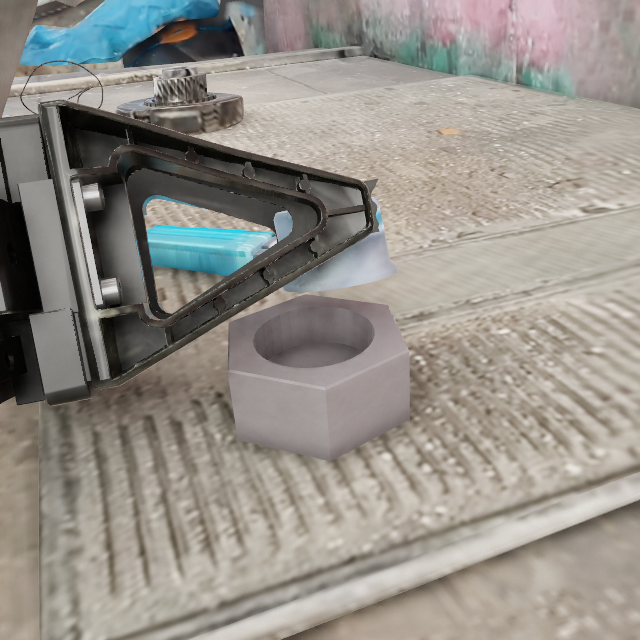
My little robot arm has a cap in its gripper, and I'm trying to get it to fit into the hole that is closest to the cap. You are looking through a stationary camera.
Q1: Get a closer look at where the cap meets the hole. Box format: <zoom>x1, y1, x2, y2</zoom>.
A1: <zoom>170, 150, 460, 440</zoom>
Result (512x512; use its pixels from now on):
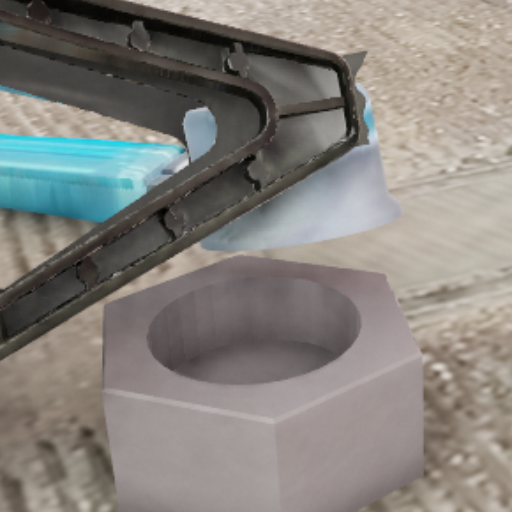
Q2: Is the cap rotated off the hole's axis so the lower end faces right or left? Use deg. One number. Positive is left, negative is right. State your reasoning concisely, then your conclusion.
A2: Lower end at (301, 228)
10 mm back along its center line: (291, 167)
If it were straight, that would be at (297, 170)
The difference has a component of 5.9 px left
At about 6.32 px/mm, that's 5.9 / 6.32 = 0.9 mm
Its rear end leans asin(0.9 / 10) = 5° that way, so its lower end points right
Answer: -5
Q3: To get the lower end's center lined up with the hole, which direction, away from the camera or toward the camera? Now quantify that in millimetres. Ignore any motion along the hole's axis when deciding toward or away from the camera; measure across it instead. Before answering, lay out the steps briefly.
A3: Lower end at (301, 228), hole at (253, 326)
Gap along the axis ≈ 13.6 mm
Pushed straight in, it lands at (305, 303)
Its miss has a component of 19.4 px away from the camera
Scale that way ≈ 2.88 px/mm
Offset = 19.4 / 2.88 = 6.7 mm
Answer: Toward, 6.7 mm
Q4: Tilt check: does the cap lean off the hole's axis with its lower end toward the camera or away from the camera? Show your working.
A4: If it were straight, the cap would be seen about 66° from end-on
It's seen about 82° from end-on
Its rear end leans 82 - 66 = 16° away from the camera, so its lower end points toward the camera
Answer: Toward
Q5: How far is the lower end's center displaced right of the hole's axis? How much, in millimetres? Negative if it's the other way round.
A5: 8.7
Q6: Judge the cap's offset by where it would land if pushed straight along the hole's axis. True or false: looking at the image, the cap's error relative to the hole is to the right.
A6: True
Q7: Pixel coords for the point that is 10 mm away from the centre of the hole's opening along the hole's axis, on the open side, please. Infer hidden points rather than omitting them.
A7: (249, 270)
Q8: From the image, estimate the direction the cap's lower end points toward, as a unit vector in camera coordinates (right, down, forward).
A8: [0.16, 0.97, 0.19]
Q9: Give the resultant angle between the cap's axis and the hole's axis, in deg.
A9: 17°
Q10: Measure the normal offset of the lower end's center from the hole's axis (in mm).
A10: 11.0 mm
